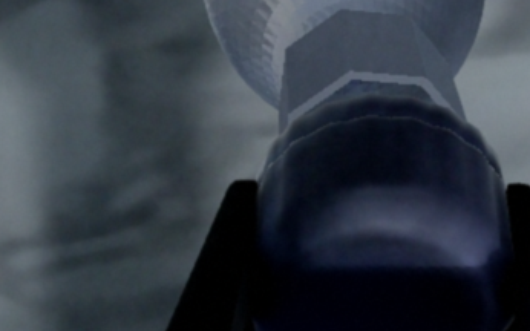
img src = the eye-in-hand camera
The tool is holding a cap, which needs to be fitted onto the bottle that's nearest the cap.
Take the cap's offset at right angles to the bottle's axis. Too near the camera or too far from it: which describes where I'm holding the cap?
Too near the camera.
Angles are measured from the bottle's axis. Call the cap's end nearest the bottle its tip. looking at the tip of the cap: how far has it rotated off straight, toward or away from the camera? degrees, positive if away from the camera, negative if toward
-5°
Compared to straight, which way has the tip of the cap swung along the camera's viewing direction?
Toward the camera
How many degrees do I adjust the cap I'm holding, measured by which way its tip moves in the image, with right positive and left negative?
-5°
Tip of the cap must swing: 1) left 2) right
1
